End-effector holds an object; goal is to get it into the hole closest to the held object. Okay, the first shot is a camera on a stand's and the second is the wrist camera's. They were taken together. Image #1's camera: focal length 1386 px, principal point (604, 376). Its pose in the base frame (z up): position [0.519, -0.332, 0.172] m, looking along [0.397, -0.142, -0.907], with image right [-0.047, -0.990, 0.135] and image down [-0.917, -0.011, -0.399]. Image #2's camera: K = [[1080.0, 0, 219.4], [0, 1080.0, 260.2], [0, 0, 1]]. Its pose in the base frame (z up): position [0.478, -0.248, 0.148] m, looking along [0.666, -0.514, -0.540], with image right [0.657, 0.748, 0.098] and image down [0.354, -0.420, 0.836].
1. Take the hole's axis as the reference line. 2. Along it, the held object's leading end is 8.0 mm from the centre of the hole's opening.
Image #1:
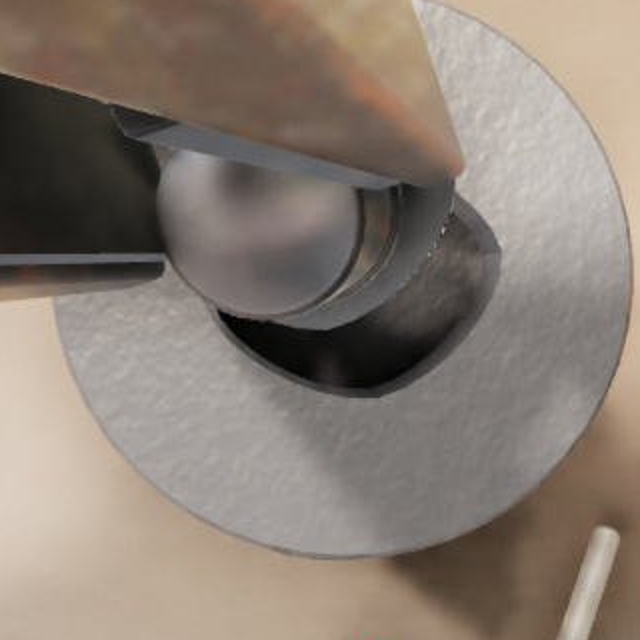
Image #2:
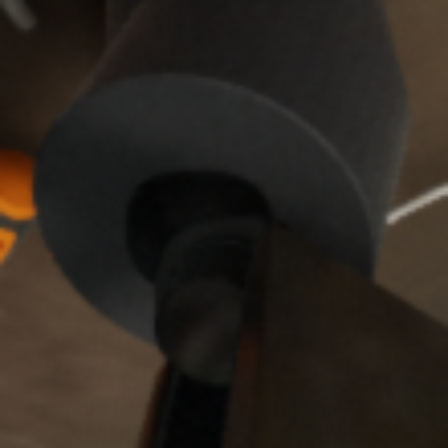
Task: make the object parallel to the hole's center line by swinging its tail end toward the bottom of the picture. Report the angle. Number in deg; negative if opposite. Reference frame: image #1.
-8
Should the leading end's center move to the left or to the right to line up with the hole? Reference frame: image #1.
Right
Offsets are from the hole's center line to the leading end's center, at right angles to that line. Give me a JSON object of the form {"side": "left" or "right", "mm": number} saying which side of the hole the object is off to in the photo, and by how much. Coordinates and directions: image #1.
{"side": "left", "mm": 4}
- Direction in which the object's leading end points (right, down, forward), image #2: [0.16, -0.40, 0.90]
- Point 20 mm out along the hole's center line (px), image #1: (366, 271)
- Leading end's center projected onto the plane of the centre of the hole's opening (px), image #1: (305, 208)
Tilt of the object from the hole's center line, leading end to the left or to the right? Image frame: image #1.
Right
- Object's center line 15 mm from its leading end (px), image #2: (212, 337)
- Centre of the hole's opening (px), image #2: (197, 234)
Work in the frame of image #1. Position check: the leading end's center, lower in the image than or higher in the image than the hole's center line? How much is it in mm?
6 mm higher
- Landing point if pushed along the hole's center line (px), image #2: (244, 250)
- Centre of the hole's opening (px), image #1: (355, 274)
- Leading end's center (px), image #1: (306, 202)
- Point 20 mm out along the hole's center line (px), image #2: (154, 327)
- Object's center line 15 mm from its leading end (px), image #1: (253, 217)
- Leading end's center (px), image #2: (230, 286)
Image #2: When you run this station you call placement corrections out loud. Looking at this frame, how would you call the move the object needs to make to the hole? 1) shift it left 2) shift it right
1
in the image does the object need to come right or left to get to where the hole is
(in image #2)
left
